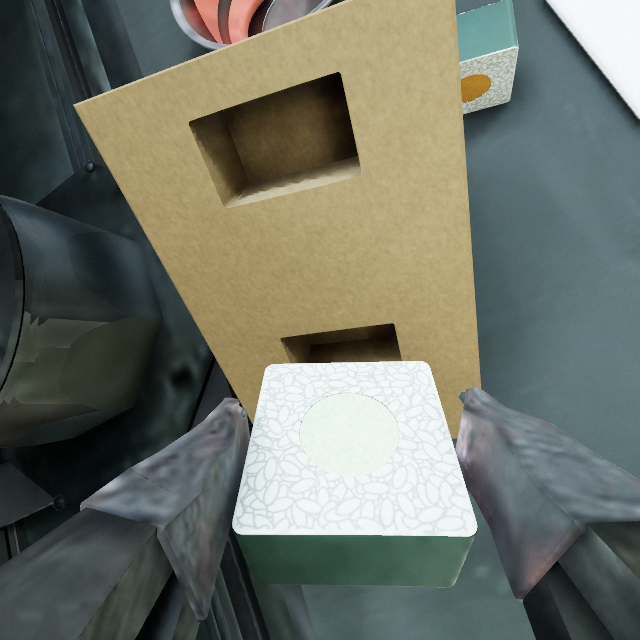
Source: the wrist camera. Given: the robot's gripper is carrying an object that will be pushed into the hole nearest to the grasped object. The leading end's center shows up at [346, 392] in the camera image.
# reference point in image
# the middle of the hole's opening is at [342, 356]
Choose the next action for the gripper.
Tilt the object's back end 7° left, pivoting on its leading end. Roll it 13° counterclockwise, as seen from its back end. Move the object 2.7 mm left and 16.5 mm to the far side. Then push it straight in.
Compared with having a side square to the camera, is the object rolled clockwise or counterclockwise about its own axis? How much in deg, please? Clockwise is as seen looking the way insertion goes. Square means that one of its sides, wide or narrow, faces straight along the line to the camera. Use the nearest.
0°
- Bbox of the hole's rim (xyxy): [279, 322, 405, 384]
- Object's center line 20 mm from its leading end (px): [349, 468]
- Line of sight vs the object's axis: 48°
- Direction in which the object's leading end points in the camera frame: [0.03, -0.61, 0.79]
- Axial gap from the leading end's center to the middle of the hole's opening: 31.0 mm
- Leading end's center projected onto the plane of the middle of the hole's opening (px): [357, 318]
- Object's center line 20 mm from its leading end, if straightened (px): [336, 466]
